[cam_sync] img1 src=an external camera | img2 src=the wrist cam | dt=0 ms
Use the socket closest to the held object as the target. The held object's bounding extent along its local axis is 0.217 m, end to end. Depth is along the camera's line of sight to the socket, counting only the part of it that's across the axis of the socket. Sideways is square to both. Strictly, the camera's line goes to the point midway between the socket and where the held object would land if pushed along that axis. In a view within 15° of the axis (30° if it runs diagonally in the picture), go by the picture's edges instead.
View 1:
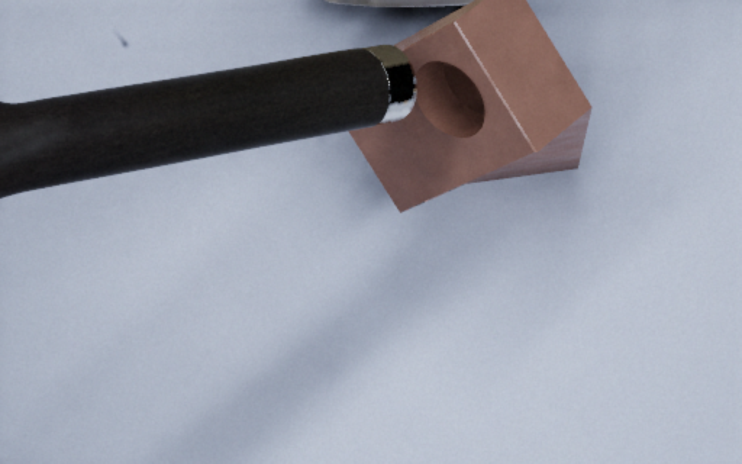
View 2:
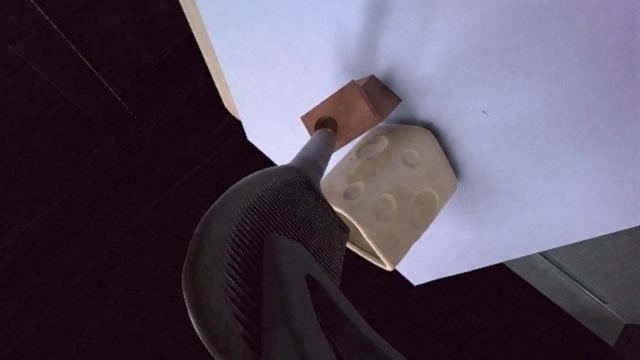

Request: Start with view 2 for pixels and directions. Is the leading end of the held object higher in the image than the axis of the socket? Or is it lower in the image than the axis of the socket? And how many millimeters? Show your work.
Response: Leading end at (325, 139), socket at (326, 127)
Gap along the axis ≈ 13.3 mm
Pushed straight in, it lands at (330, 140)
Its miss has a component of 11.2 px toward the bottom of the picture
Scale that way ≈ 1.22 px/mm
Offset = 11.2 / 1.22 = 9.2 mm
=> 9.2 mm lower

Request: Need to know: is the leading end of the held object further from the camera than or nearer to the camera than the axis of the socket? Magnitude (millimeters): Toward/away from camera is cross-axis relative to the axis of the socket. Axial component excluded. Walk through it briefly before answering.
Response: View 2: leading end at (325, 139), socket at (326, 127)
View 1: leading end at (395, 81), socket at (449, 99)
Let g be the gap along the axis, d the offset away from view 2's camera, and s the offset downward in view 2
s ≈ 9.2 mm
In view 2 it looks -1.9 mm out along the axis: 0.37 g + 0.93 d - 0.04 s = -1.9
In view 1 it looks 7.6 mm out along the axis: 0.73 g - 0.41 d - 0.54 s = 7.6
Solving: g = 13.3 mm, d = -6.9 mm
=> 6.9 mm nearer

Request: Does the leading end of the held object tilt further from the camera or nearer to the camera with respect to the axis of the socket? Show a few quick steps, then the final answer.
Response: Leading end at (325, 139)
50 mm back along its center line: (315, 154)
If it were straight, that would be at (297, 133)
The difference has a component of 19.9 px nearer to the camera
At about 1.39 px/mm, that's 19.9 / 1.39 = 14.3 mm
Its rear end leans asin(14.3 / 50) = 17° that way, so its leading end points further from the camera
=> Further

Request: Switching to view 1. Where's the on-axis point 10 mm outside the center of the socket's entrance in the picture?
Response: (424, 118)

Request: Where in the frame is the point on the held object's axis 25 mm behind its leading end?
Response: (311, 96)

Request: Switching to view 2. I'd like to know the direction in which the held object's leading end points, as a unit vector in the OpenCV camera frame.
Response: [0.15, -0.31, 0.94]

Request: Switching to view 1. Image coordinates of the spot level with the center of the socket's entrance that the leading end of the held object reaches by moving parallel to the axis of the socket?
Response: (428, 57)

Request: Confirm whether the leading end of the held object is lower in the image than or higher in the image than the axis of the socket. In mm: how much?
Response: 11.2 mm higher

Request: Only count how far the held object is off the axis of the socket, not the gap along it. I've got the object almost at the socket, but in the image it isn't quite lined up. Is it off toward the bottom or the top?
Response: top
